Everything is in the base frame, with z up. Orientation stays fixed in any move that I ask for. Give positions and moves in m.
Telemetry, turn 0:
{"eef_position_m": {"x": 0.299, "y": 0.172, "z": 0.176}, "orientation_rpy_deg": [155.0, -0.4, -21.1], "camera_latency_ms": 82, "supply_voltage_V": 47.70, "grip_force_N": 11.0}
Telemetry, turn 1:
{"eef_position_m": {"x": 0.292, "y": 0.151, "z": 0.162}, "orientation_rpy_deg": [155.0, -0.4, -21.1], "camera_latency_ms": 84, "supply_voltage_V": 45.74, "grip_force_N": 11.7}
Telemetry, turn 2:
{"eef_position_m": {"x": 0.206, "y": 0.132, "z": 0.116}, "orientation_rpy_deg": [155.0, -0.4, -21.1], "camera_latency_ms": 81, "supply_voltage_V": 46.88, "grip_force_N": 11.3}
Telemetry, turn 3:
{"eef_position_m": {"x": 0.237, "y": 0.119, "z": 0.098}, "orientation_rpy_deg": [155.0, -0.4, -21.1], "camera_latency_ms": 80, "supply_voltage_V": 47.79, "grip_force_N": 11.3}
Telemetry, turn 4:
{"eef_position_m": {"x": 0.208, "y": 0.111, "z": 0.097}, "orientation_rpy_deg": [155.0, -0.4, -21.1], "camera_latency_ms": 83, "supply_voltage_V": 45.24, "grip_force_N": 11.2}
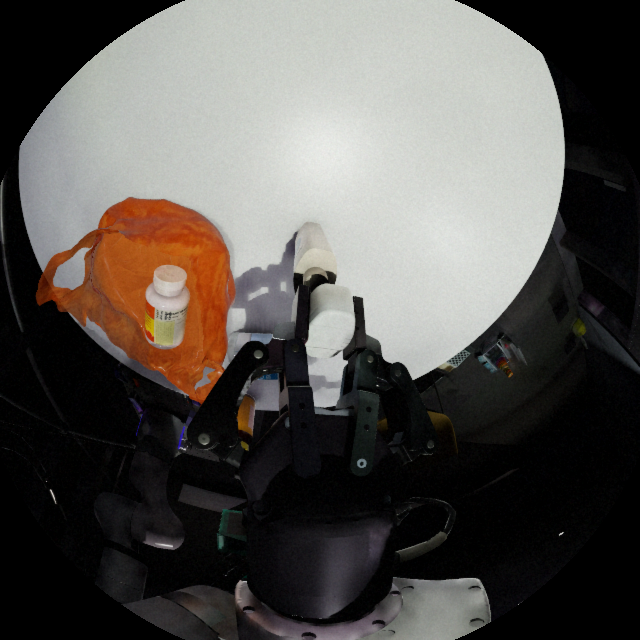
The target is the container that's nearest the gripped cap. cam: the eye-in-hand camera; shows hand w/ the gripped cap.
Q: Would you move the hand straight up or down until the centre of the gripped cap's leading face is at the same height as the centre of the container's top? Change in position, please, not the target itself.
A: {"x": 0.000, "y": 0.000, "z": -0.018}
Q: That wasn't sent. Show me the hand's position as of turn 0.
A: {"x": 0.299, "y": 0.172, "z": 0.176}
